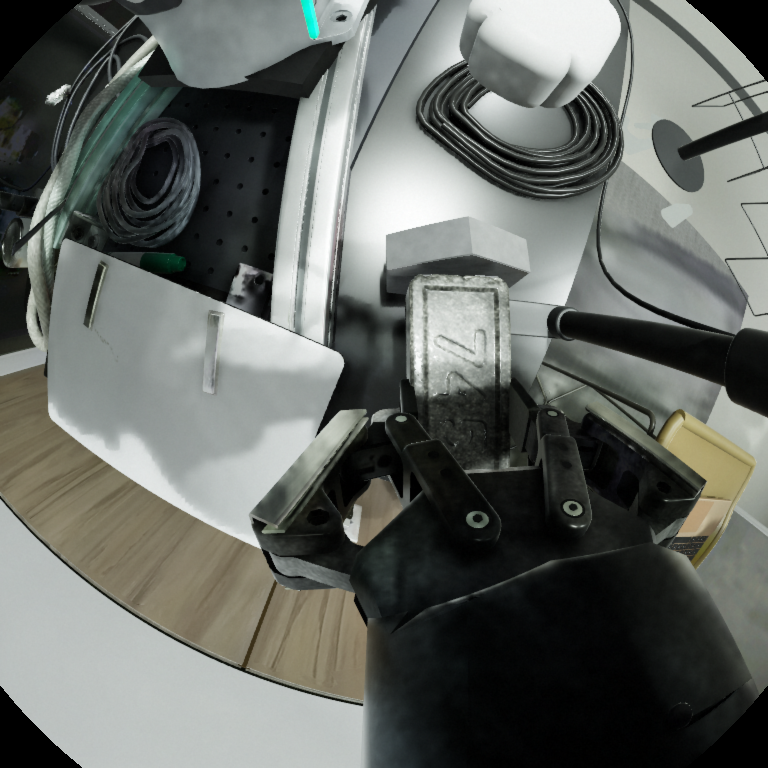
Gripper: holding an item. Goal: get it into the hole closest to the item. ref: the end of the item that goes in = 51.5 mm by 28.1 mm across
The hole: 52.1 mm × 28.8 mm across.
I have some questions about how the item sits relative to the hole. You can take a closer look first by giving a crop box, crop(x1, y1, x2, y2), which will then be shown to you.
crop(200, 170, 570, 540)
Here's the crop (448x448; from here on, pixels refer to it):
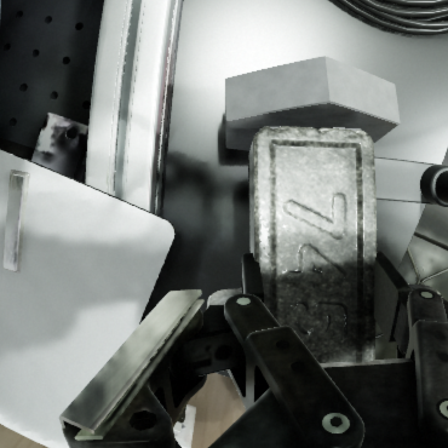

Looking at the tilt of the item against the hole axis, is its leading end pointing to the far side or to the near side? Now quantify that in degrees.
0°

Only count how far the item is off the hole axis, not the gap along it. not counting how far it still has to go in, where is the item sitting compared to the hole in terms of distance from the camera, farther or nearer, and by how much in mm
nearer, 32 mm

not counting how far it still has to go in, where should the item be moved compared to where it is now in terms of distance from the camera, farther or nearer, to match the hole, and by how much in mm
farther, 32 mm

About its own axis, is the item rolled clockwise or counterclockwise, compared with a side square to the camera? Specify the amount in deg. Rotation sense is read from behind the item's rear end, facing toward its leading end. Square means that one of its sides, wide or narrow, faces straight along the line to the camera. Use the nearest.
12° clockwise
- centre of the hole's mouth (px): (307, 135)
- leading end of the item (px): (307, 133)
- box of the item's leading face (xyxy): [255, 123, 365, 142]
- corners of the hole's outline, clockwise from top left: (259, 127), (364, 128), (347, 144), (254, 143)
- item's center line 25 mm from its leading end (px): (310, 189)
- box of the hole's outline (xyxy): [254, 127, 364, 144]
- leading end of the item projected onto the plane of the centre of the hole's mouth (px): (306, 115)
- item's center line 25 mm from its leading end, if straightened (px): (311, 189)
